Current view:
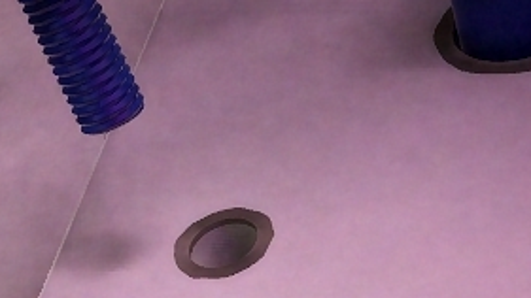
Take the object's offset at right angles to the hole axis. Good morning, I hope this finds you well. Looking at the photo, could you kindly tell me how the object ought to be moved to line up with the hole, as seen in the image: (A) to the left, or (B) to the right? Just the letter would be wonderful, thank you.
B
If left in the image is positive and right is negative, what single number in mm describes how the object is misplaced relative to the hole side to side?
+6.1 mm
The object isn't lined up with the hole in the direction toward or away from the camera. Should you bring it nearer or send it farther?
Nearer
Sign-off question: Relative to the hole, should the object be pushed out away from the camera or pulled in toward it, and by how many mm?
In toward the camera, 4.0 mm
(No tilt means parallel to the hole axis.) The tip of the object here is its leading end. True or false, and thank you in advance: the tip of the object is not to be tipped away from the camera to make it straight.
False
